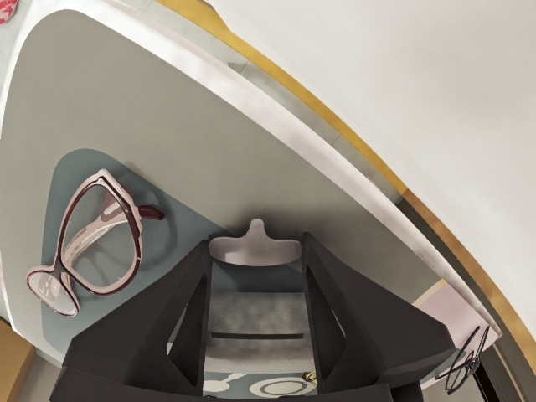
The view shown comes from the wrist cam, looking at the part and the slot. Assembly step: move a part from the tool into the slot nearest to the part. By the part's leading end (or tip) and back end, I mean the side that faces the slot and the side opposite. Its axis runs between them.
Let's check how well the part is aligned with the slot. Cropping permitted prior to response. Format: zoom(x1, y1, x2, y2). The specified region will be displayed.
zoom(170, 210, 340, 380)
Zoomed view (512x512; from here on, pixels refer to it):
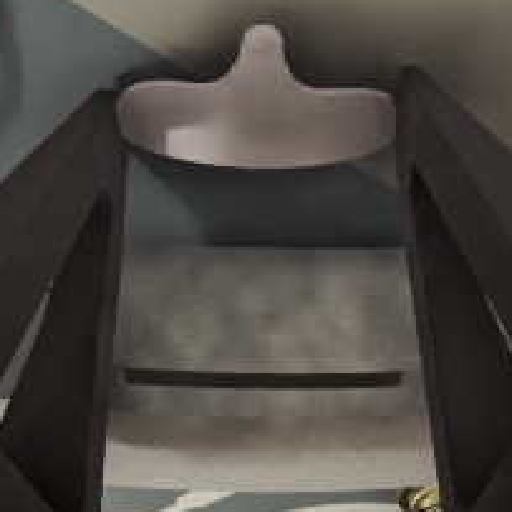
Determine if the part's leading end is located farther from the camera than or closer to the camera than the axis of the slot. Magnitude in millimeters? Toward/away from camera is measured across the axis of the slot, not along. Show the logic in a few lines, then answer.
Leading end at [252, 165], slot at [264, 381]
Gap along the axis ≈ 24.1 mm
Pushed straight in, it lands at [248, 261]
Its miss has a component of 118.4 px farther from the camera
Scale that way ≈ 4.73 px/mm
Offset = 118.4 / 4.73 = 25.0 mm
=> 25.0 mm farther
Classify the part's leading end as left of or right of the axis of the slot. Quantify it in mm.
3.9 mm left
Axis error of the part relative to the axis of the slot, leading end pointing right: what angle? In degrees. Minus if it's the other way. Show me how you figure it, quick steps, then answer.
Leading end at [252, 165]
20 mm back along its center line: [259, 69]
If it were straight, that would be at [257, 64]
The difference has a component of 2.3 px right
At about 7.03 px/mm, that's 2.3 / 7.03 = 0.3 mm
Its back end leans asin(0.3 / 20) = 1° that way, so its leading end points left
=> -1
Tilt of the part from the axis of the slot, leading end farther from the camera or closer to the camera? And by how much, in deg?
3 degrees farther
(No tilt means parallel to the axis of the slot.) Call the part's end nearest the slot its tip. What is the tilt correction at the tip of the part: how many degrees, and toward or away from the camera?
3° toward the camera
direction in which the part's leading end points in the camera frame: [-0.09, 0.84, 0.53]
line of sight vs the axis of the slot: 31 degrees
